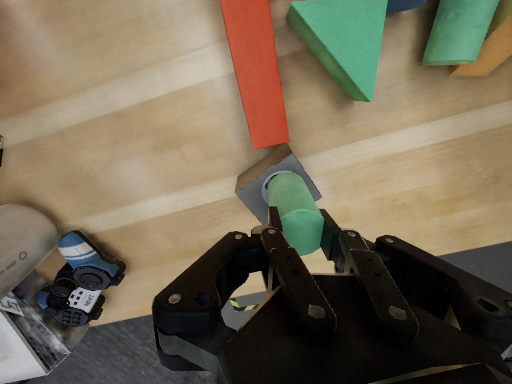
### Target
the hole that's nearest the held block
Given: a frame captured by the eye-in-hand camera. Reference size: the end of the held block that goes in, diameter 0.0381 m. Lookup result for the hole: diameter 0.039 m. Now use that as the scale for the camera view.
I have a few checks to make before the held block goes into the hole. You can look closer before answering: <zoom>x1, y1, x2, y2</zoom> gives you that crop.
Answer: <zoom>220, 140, 340, 260</zoom>
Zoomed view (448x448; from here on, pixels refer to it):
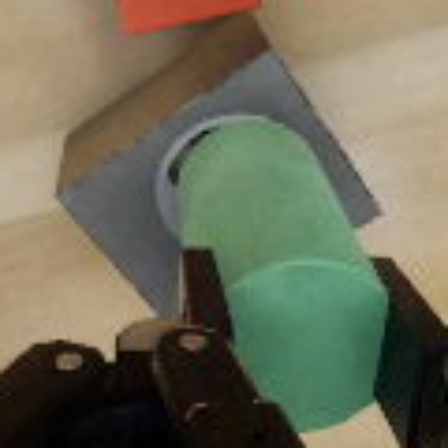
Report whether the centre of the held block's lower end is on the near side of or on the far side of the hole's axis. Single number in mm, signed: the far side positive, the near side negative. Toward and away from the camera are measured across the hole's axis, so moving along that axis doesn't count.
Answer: -1.9
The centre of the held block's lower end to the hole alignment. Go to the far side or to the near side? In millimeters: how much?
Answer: far side, 1.9 mm
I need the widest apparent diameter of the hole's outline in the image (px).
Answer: 144 px
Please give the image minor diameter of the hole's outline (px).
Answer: 128 px
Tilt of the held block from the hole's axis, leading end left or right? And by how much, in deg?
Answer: right, 0.4°
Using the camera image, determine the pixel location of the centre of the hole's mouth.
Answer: (235, 189)
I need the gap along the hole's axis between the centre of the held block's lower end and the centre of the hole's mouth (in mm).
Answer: 3.5 mm
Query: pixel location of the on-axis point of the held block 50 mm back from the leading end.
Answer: (277, 283)
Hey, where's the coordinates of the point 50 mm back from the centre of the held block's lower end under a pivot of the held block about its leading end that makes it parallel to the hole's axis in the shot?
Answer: (279, 284)
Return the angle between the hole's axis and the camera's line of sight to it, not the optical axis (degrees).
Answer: 26.2°
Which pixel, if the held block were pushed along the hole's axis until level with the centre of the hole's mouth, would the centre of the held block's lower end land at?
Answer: (246, 180)
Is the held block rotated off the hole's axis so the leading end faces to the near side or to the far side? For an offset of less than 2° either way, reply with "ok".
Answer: ok
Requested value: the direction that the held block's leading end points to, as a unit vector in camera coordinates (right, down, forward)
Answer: [0.00, -0.43, 0.90]
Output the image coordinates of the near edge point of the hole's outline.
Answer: (216, 125)
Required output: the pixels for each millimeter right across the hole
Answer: 3.7
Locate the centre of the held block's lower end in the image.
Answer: (248, 185)
